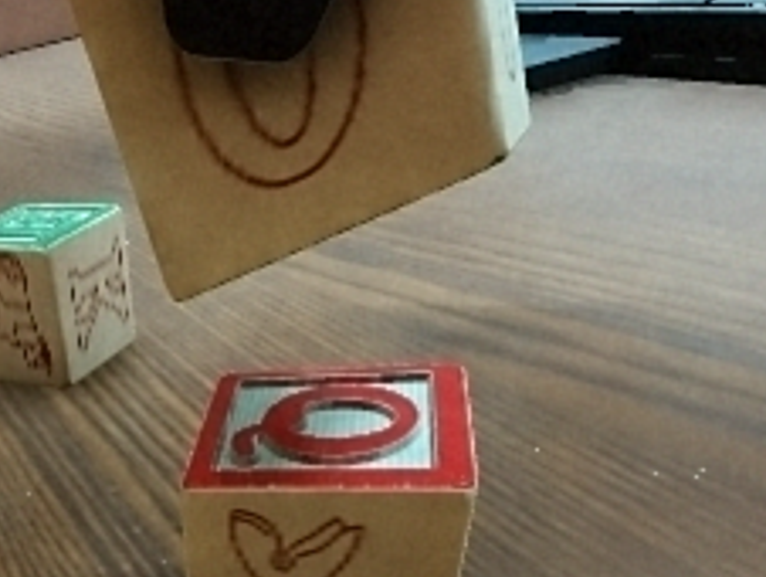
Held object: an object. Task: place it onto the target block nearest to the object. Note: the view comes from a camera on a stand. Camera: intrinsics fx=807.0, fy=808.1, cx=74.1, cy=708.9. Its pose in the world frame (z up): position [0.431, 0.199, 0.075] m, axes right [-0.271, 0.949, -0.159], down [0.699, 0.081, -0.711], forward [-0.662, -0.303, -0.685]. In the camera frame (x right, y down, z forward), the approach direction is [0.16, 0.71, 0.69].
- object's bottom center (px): [353, 217]
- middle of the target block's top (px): [329, 420]
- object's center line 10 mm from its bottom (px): [326, 103]
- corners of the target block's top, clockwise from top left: [218, 371], [466, 359], [482, 487], [175, 488]
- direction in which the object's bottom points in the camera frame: [0.40, 0.81, 0.42]
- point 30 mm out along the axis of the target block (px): [348, 100]
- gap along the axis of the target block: 20.0 mm
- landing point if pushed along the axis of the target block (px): [339, 410]
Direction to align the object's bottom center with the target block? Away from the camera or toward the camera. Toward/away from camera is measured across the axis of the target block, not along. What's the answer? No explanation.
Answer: toward
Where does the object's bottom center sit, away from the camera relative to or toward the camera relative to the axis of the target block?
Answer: away
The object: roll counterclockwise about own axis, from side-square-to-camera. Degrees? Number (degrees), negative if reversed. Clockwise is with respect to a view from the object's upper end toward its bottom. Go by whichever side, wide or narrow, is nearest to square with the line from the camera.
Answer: -13
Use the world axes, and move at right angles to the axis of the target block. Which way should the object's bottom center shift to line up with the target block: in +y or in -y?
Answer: -y
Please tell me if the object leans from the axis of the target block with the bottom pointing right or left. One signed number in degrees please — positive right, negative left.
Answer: +18
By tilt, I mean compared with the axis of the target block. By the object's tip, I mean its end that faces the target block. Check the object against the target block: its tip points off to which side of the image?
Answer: Right
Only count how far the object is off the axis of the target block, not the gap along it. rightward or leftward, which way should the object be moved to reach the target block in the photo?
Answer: leftward
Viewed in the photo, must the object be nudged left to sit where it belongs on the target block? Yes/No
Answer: Yes
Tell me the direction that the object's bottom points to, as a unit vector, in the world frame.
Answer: [0.18, 0.31, -0.93]
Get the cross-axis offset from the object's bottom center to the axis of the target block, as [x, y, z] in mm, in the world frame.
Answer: [2.4, -1.0, 0.0]
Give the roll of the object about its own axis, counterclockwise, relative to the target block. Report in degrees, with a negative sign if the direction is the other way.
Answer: -9
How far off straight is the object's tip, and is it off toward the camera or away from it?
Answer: 11°, toward the camera
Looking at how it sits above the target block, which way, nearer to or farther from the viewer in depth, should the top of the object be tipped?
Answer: Toward the viewer
